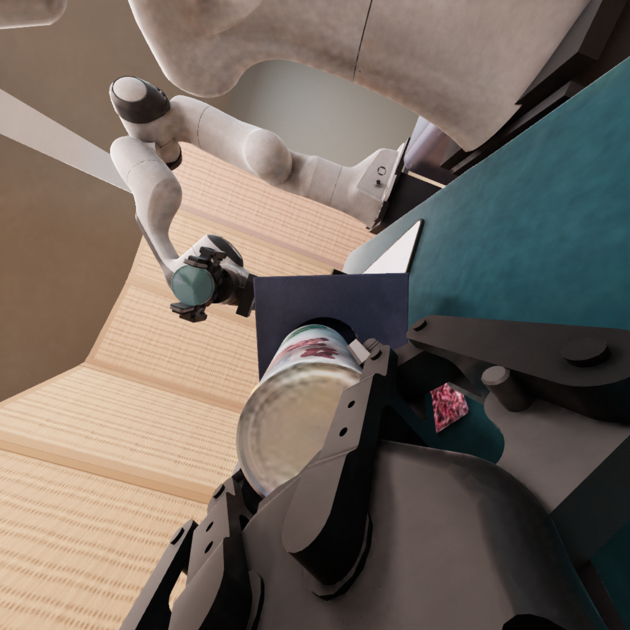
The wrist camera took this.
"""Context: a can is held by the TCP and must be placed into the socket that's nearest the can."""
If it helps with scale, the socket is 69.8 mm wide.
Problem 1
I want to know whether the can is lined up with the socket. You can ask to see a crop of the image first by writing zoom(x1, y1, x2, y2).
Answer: zoom(180, 240, 390, 450)
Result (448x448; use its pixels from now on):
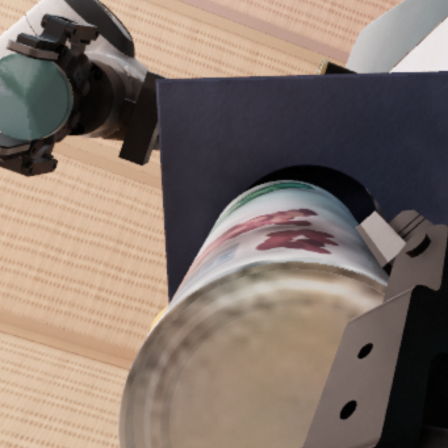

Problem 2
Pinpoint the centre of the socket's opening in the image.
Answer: (306, 248)

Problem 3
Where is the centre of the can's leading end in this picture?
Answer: (286, 258)

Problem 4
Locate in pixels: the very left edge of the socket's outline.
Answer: (222, 257)

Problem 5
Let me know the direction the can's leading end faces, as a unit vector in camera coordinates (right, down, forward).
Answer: [-0.01, -0.09, 1.00]

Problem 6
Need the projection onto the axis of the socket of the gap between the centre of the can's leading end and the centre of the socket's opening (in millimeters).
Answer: 2

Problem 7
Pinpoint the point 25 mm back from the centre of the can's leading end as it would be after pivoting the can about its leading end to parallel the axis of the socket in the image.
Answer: (287, 280)

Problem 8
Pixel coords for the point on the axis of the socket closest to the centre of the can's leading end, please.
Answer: (306, 250)

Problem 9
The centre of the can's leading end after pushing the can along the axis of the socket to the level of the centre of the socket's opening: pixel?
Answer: (286, 257)

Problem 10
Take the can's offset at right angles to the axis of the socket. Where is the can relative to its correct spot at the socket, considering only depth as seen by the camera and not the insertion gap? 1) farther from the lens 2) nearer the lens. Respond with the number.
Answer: 1

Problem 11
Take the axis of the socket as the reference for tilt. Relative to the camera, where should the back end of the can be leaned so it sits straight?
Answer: Away from the camera
